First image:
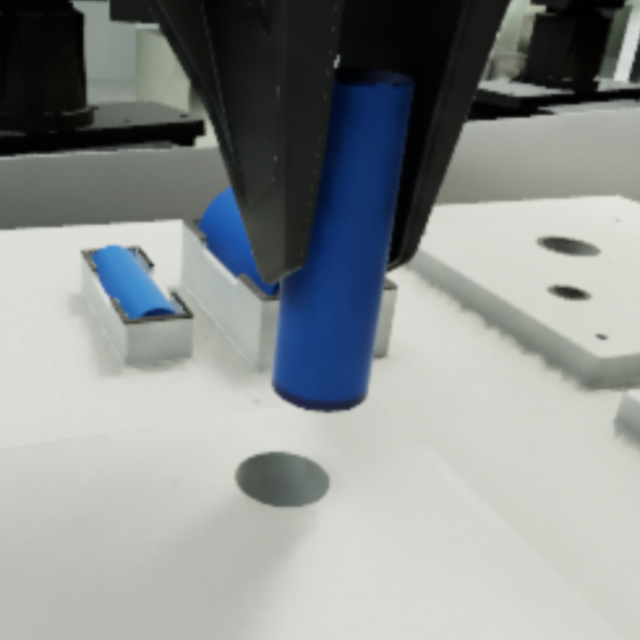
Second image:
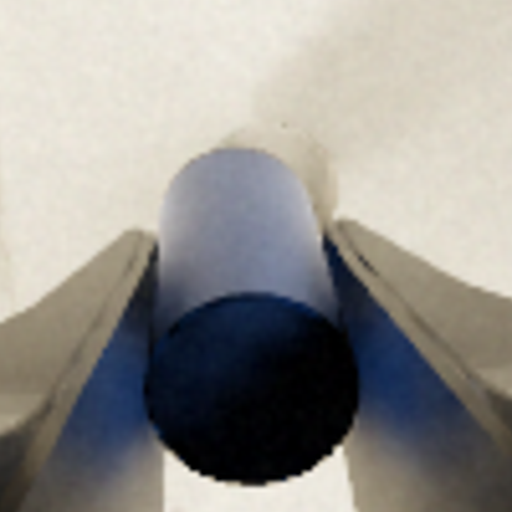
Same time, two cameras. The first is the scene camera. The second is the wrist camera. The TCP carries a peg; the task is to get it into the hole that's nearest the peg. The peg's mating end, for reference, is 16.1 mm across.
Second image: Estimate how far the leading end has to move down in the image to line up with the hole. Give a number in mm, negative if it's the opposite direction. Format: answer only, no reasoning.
2.1

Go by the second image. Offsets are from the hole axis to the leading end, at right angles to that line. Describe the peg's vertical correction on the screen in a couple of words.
Move it down

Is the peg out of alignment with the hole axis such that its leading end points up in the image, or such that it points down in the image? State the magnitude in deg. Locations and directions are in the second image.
0°
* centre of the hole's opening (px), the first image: x=282, y=477
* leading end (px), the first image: x=319, y=389
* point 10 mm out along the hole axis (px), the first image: x=287, y=429
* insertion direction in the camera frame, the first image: [-0.06, 0.89, 0.46]
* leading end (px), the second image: x=236, y=217
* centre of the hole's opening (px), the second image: x=267, y=192
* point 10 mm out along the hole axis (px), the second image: x=271, y=214
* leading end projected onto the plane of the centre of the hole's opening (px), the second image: x=232, y=175
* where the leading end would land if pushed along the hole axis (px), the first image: x=308, y=482

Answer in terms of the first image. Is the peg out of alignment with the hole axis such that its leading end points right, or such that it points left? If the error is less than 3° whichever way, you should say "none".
none

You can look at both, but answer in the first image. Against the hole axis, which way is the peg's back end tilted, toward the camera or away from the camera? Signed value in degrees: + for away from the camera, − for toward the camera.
0

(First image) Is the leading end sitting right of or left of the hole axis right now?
right
